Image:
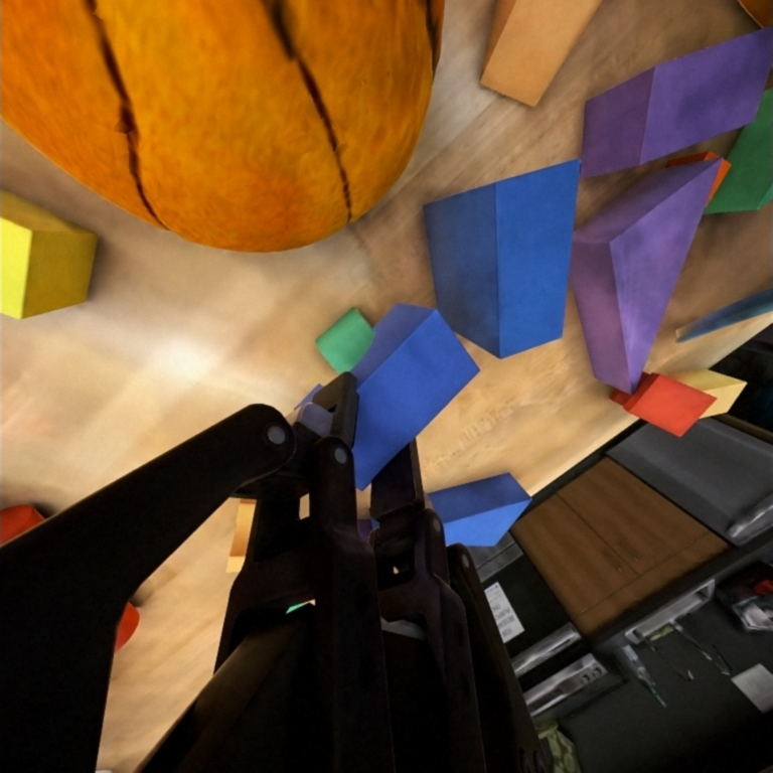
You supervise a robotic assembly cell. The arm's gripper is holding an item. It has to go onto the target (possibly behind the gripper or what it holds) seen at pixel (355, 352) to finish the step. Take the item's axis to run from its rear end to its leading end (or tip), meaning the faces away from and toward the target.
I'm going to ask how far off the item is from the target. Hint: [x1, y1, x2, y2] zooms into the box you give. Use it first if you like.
[250, 280, 460, 490]
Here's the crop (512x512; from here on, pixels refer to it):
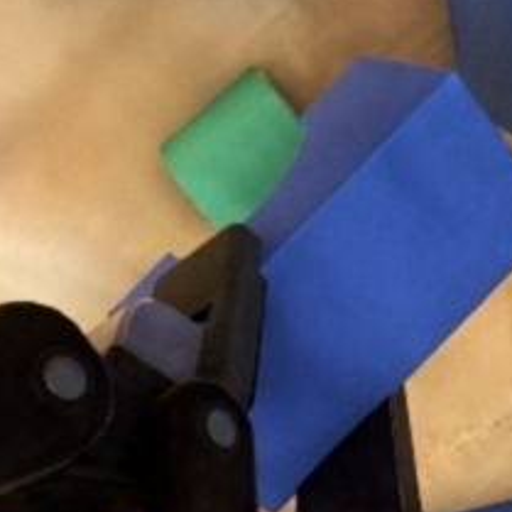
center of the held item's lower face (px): [291, 239]
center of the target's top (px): [257, 176]
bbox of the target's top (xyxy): [194, 122, 320, 231]
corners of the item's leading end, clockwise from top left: [360, 53], [455, 173], [230, 404], [104, 315]
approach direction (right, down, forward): [-0.25, -0.46, 0.85]
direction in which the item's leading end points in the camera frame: [-0.35, -0.34, 0.87]
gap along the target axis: 37.6 mm
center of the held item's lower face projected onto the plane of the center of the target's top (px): [263, 179]
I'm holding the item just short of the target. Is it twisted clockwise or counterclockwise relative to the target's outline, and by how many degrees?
Counterclockwise, 2 degrees.
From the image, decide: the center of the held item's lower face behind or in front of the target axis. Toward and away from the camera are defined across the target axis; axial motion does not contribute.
behind
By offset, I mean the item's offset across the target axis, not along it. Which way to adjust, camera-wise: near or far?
Near.
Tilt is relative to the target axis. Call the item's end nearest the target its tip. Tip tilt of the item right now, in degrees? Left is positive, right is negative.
+8°
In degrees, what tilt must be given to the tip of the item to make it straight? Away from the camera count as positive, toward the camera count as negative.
-4°
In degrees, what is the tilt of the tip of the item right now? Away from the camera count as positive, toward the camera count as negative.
+4°
